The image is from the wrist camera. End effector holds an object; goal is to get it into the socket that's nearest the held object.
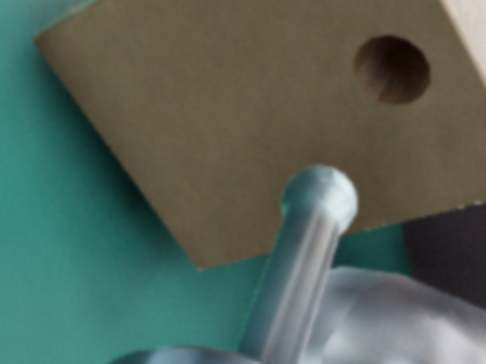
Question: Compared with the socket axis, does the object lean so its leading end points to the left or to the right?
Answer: Left
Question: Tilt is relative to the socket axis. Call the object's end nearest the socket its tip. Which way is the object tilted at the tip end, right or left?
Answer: Left
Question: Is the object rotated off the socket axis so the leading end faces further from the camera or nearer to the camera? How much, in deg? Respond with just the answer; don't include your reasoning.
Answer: Nearer, 2 degrees
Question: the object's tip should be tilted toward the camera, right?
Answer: no
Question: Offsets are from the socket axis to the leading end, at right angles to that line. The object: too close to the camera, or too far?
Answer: Too far
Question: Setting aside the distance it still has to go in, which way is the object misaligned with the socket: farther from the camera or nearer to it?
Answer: Farther
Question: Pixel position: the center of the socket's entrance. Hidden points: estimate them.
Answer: (391, 71)
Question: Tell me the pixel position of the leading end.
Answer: (326, 178)
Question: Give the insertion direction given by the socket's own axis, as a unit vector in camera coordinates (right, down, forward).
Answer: [0.45, -0.62, 0.64]
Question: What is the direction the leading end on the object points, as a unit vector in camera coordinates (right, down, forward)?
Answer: [0.32, -0.72, 0.62]
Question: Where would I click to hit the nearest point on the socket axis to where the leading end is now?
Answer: (329, 172)
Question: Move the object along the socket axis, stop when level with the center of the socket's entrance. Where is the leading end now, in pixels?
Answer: (388, 77)
